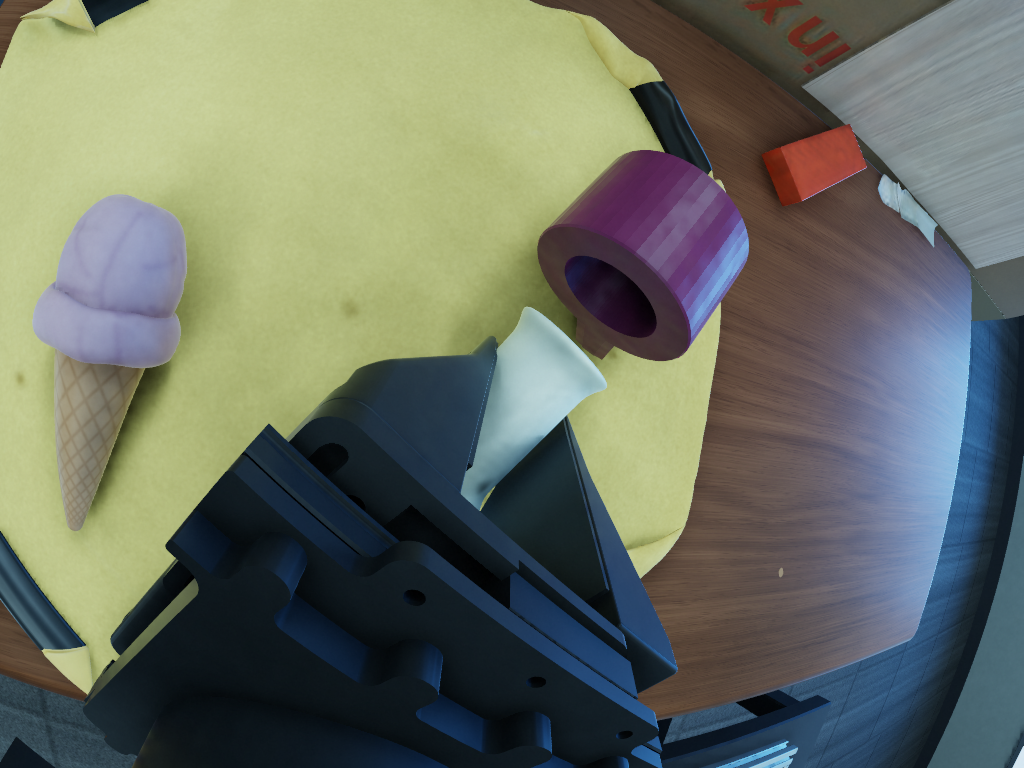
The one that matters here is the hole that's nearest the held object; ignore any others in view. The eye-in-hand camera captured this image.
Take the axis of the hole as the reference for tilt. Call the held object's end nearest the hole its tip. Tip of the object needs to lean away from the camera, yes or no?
Yes

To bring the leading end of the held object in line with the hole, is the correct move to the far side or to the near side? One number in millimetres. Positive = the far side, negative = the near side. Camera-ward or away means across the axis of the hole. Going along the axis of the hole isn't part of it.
-0.2

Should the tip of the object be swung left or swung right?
It should be swung left.

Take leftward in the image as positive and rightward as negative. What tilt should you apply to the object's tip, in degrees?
5°
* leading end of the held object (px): (567,345)
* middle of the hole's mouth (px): (609,298)
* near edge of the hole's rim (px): (627,276)
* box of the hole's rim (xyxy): [564, 255, 656, 337]
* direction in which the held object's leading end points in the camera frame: [0.70, -0.71, -0.01]
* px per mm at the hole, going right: 3.7
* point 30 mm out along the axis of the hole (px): (542,379)
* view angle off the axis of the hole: 62°
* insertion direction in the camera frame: [0.63, -0.74, 0.24]

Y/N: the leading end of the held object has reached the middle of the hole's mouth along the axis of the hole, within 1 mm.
no
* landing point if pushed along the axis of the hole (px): (607,297)
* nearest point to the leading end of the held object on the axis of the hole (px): (569,346)
